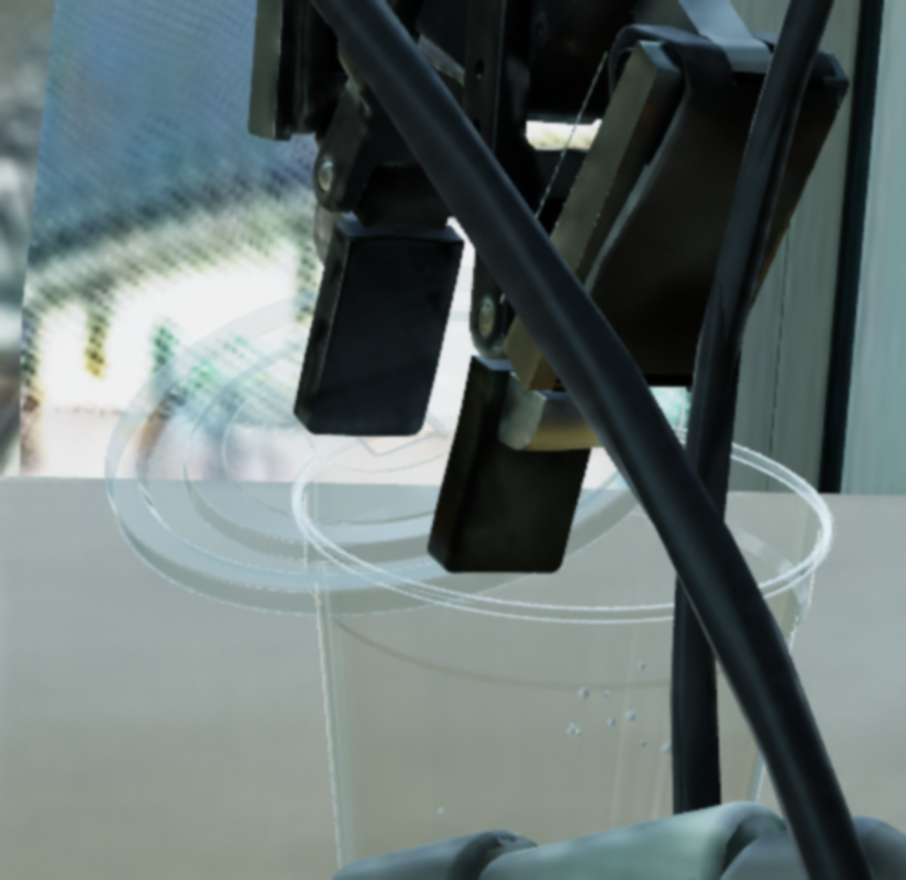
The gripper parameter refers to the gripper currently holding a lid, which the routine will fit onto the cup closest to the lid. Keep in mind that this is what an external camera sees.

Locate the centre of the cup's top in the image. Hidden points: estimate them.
[562, 504]
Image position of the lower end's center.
[398, 445]
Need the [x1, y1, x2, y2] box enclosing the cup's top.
[289, 408, 830, 612]
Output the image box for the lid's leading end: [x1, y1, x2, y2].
[112, 290, 686, 616]
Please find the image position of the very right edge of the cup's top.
[836, 520]
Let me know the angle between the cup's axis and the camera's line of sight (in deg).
69
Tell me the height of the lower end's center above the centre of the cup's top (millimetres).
18.0
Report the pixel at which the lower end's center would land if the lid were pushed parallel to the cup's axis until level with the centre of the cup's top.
[393, 543]
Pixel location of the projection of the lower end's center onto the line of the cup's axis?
[569, 408]
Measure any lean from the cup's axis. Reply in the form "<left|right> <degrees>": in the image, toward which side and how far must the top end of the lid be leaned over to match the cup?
right 12
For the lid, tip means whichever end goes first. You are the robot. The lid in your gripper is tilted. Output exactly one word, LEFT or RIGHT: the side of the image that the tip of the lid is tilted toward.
RIGHT
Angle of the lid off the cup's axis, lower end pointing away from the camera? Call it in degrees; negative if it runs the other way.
12
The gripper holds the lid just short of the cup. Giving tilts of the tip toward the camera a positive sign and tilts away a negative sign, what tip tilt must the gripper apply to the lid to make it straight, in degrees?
+12°
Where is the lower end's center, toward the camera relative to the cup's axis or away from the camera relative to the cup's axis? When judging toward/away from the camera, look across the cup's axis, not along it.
Toward
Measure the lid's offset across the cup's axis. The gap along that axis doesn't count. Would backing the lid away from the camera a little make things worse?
No
